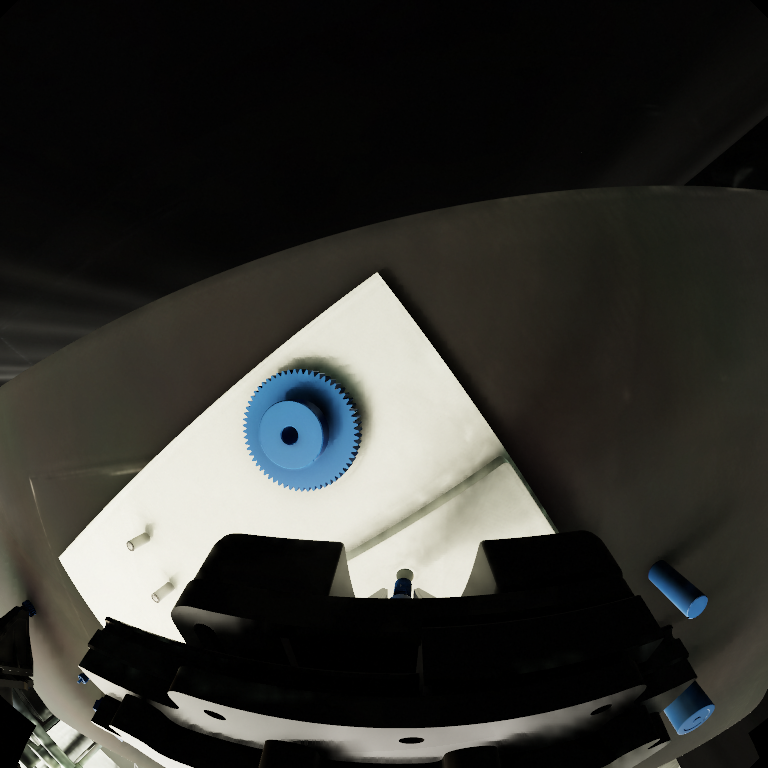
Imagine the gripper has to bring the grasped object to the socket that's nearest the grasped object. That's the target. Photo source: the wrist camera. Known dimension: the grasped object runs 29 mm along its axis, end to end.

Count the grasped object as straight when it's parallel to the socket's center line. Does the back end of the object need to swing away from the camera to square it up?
Yes
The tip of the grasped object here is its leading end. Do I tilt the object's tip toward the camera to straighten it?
Yes.
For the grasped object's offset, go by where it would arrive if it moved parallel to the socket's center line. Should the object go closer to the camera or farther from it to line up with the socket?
Farther
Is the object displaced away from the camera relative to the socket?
No
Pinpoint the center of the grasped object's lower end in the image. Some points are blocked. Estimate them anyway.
[403, 584]
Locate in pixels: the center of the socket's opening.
[405, 575]
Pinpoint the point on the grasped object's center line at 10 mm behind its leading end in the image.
[402, 594]
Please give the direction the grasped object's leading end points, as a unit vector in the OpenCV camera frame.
[0.10, 0.05, 0.99]
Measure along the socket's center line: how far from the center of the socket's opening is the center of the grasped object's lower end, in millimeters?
12.1 mm
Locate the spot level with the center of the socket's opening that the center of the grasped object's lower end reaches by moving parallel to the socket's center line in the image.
[405, 572]
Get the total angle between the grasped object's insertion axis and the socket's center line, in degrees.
4.7 deg
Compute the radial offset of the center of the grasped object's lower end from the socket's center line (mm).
2.3 mm
